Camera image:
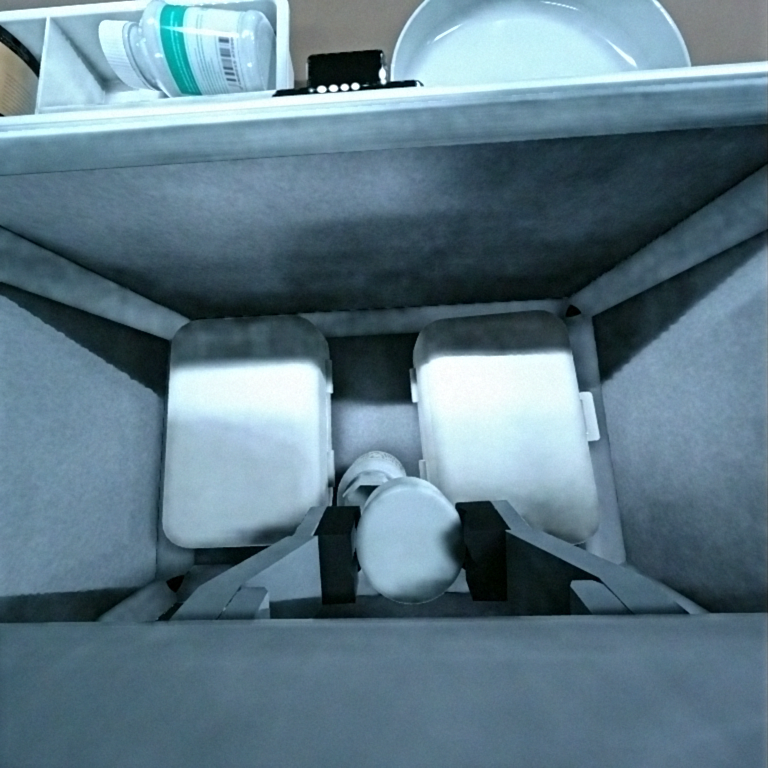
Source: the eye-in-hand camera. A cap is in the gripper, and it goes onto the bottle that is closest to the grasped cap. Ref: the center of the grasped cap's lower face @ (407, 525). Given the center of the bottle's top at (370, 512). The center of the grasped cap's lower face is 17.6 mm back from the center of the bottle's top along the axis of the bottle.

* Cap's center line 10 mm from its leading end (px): (409, 537)
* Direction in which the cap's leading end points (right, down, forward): [0.02, 0.19, 0.98]
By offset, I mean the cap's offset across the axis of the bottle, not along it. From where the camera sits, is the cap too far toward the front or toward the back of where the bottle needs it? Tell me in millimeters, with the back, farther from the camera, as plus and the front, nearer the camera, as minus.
-2.5 mm
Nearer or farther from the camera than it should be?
nearer
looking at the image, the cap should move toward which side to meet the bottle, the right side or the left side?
the left side
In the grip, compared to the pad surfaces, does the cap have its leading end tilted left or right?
Left
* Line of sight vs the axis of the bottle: 19°
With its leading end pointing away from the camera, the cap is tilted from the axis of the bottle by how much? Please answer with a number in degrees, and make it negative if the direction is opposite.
4
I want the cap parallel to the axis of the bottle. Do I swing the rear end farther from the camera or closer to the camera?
Farther
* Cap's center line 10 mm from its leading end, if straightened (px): (409, 539)
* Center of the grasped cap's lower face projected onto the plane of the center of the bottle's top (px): (404, 507)
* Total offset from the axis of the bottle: 13.1 mm
